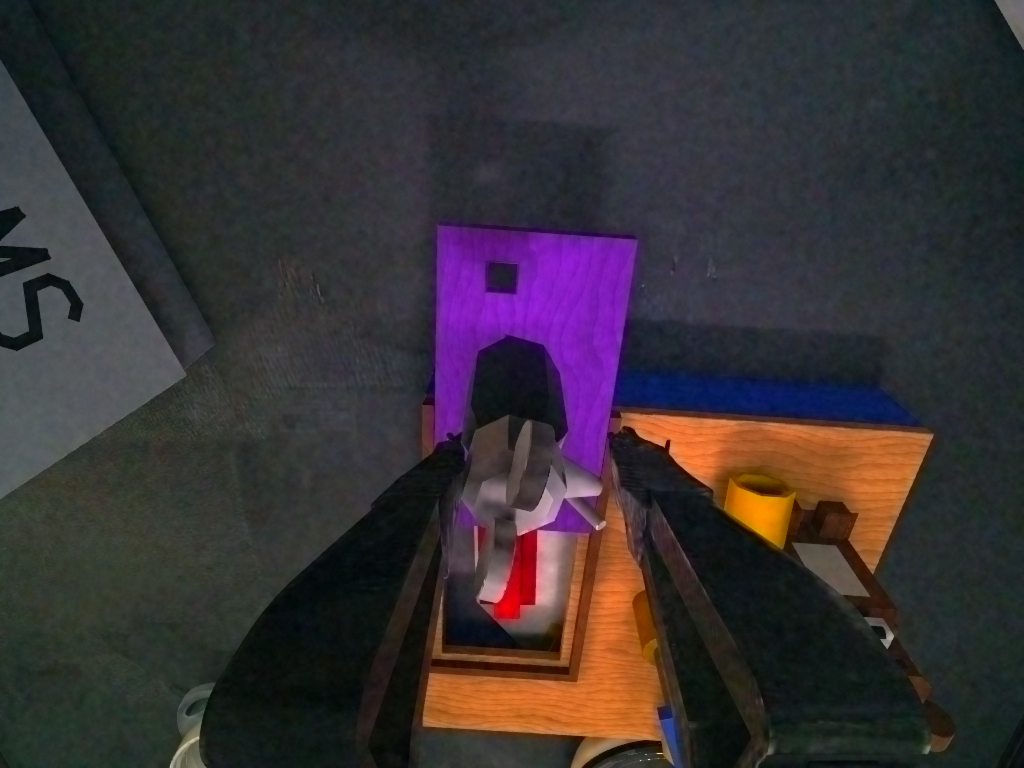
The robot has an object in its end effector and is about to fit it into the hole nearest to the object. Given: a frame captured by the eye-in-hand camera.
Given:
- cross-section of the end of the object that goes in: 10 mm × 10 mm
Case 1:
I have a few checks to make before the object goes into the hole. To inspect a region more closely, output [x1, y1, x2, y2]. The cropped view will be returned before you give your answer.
[410, 190, 610, 390]
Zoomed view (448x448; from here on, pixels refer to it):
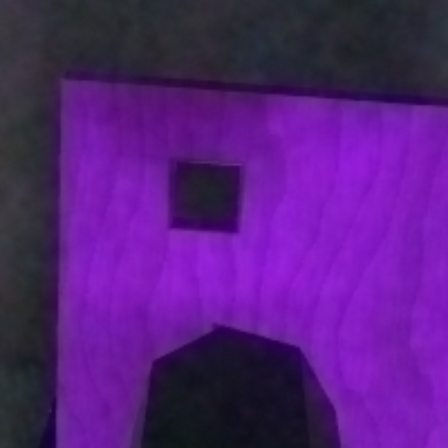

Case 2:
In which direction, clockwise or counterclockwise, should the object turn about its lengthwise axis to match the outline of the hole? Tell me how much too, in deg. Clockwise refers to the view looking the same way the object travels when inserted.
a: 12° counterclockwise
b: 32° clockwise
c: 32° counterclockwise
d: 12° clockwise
a

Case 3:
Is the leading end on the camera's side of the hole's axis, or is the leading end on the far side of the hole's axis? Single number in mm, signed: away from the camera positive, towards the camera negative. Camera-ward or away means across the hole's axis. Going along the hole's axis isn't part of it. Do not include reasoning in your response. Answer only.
+15

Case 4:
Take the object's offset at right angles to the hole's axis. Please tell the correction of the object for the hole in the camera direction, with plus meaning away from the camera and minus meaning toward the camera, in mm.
-15 mm

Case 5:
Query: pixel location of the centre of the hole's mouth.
(206, 197)

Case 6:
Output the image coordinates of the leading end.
(234, 350)

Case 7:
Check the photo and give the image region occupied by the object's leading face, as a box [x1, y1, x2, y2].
[201, 319, 267, 379]

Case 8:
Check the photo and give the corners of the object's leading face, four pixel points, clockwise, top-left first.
(216, 319), (267, 333), (251, 379), (201, 366)

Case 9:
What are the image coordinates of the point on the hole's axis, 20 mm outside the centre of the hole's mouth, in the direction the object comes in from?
(201, 235)

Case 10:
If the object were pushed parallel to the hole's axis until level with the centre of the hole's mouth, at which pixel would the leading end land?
(236, 286)

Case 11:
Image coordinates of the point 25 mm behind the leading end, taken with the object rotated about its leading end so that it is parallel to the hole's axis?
(231, 420)
